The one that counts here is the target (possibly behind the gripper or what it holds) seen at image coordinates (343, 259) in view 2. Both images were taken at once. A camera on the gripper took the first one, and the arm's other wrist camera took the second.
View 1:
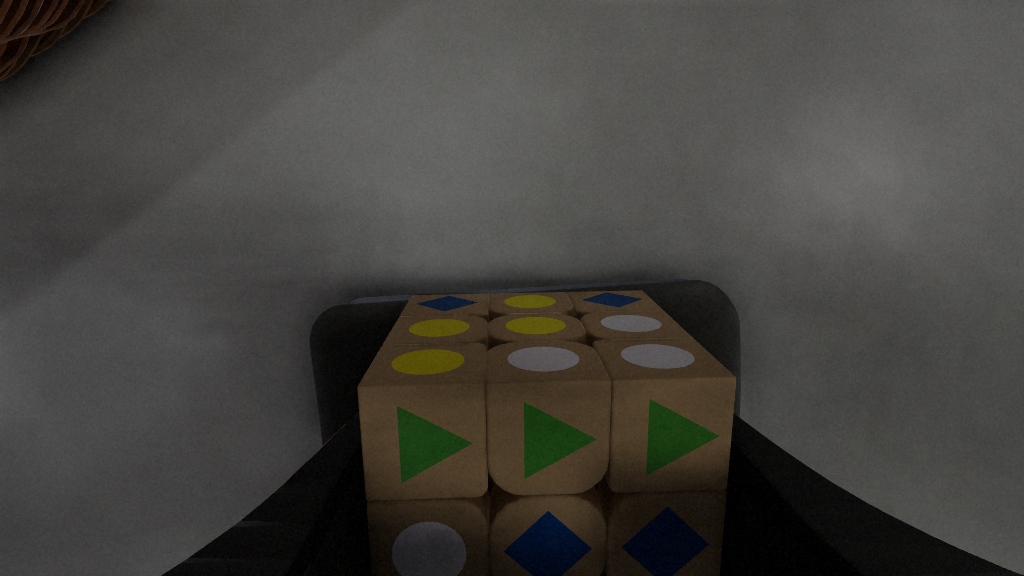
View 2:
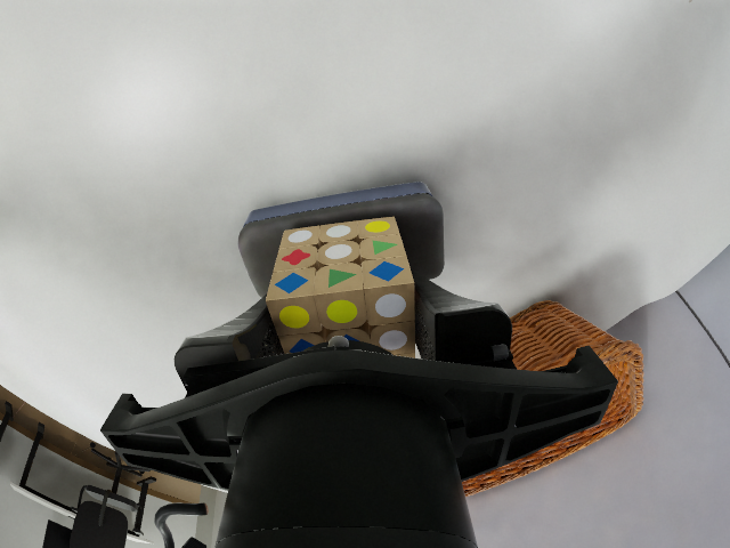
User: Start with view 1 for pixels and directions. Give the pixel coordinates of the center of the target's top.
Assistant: (531, 401)
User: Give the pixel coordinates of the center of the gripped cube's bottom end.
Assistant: (528, 400)
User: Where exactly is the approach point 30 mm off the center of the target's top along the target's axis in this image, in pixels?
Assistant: (539, 450)
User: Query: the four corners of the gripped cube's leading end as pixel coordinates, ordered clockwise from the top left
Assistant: (410, 294), (642, 289), (634, 495), (422, 502)
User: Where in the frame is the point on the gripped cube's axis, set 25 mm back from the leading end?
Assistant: (535, 450)
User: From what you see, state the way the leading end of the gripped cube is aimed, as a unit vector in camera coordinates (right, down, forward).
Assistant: [-0.03, -0.23, 0.97]
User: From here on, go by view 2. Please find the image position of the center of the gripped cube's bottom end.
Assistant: (345, 269)
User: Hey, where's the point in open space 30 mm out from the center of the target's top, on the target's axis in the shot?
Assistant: (344, 297)
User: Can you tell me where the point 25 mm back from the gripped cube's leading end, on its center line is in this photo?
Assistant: (346, 298)
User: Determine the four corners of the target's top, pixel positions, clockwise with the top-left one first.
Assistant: (233, 239), (441, 203), (442, 278), (263, 306)
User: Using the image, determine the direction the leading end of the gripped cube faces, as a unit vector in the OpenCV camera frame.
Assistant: [-0.05, -0.57, 0.82]
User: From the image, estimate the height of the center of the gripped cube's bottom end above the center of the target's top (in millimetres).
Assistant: 5.6
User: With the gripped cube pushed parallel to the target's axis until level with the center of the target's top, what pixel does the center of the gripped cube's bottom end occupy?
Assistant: (345, 262)
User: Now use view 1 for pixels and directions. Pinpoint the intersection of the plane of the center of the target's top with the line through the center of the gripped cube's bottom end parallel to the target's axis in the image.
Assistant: (527, 392)
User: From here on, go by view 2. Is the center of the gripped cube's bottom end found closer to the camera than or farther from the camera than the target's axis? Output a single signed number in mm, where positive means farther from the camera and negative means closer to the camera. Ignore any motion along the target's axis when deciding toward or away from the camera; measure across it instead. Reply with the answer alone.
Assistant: 2.1
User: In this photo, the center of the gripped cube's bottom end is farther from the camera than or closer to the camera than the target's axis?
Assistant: Farther
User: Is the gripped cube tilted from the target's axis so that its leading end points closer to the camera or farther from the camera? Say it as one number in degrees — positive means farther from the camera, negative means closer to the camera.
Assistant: 4.8
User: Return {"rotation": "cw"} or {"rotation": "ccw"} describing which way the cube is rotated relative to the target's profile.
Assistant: {"rotation": "cw"}
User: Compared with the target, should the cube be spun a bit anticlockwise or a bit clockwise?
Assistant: anticlockwise
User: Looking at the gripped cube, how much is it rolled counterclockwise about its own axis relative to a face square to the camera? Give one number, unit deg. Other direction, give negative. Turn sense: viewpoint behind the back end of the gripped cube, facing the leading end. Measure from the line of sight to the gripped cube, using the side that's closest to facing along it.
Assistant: 7.0
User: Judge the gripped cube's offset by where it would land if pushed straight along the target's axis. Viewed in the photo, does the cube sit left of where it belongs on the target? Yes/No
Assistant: No
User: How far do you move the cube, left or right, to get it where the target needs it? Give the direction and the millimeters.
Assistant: 1.3 mm left
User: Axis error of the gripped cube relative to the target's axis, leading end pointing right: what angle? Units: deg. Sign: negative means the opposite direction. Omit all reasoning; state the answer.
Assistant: 1.0
